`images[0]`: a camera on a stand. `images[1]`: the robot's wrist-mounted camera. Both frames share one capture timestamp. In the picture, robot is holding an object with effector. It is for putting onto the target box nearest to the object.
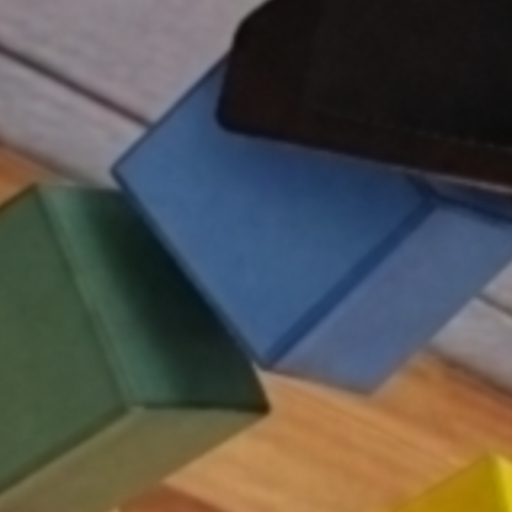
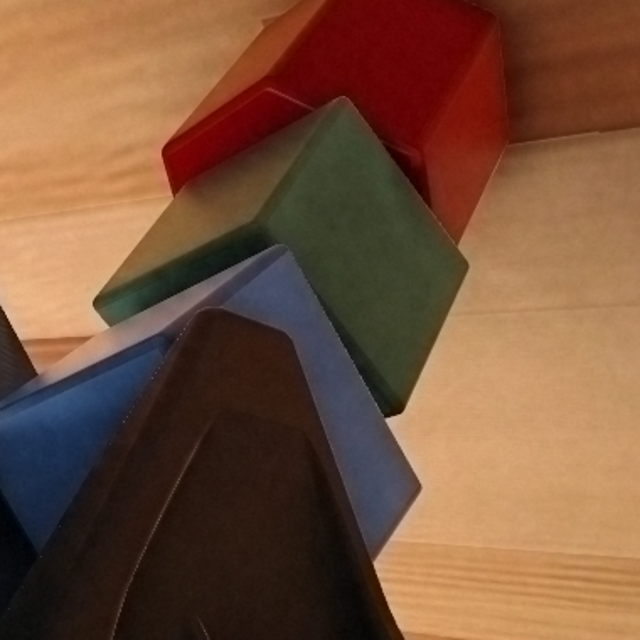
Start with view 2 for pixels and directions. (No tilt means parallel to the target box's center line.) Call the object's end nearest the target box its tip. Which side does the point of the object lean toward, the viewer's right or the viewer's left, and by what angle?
The viewer's right, 9°

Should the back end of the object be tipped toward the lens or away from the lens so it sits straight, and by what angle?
Away from the lens, 14°

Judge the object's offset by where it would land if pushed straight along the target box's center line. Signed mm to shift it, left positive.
4.3 mm

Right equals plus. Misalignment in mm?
4.3 mm

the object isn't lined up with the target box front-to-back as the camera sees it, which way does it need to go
back, away from the camera

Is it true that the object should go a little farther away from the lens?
Yes

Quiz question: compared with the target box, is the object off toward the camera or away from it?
Toward it
